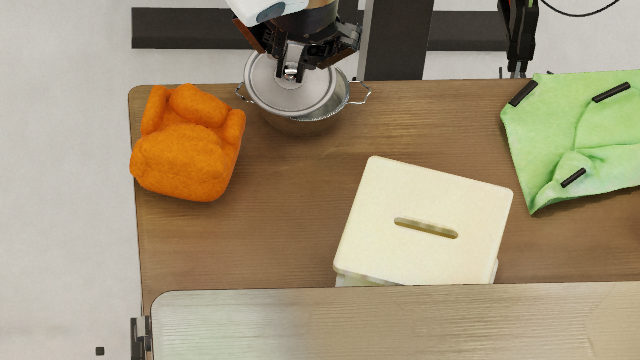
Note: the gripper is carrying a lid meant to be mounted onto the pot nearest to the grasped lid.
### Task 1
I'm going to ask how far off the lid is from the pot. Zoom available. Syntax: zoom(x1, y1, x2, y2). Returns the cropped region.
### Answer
zoom(170, 0, 420, 250)
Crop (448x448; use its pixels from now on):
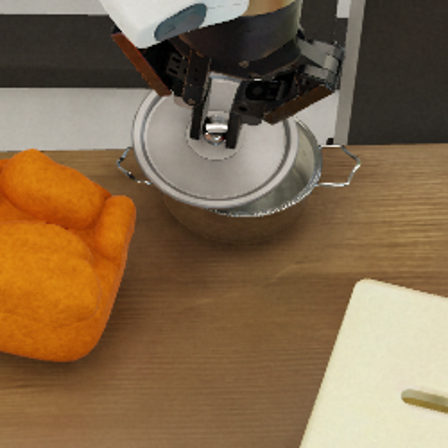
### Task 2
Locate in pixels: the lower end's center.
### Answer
[213, 142]
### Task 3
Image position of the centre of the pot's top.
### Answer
[239, 155]
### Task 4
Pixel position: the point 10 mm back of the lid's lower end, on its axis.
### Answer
[213, 133]
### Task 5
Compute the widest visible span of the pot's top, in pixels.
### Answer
167 px
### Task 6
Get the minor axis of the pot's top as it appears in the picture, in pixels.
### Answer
117 px
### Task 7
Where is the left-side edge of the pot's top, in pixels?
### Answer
[155, 146]
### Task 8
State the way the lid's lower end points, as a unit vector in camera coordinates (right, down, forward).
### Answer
[-0.05, 0.50, 0.87]
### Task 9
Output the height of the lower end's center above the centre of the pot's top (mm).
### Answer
16 mm
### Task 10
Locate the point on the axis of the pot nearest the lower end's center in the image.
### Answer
[241, 136]
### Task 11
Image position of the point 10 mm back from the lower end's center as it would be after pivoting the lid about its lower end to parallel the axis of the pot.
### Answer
[214, 130]
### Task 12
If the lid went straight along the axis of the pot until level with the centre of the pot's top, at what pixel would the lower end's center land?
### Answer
[211, 161]
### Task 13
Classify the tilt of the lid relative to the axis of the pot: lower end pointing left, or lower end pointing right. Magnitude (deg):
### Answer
Right, 1°
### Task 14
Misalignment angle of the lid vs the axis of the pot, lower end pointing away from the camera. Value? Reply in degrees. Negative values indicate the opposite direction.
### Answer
+13
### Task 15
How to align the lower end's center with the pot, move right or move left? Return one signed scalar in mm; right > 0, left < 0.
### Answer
+16
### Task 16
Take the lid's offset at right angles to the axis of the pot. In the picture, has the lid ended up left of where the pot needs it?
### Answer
Yes
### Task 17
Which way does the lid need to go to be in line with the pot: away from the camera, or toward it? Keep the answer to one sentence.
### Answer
It needs to go away from the camera.
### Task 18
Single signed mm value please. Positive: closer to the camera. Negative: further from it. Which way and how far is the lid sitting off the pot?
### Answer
8
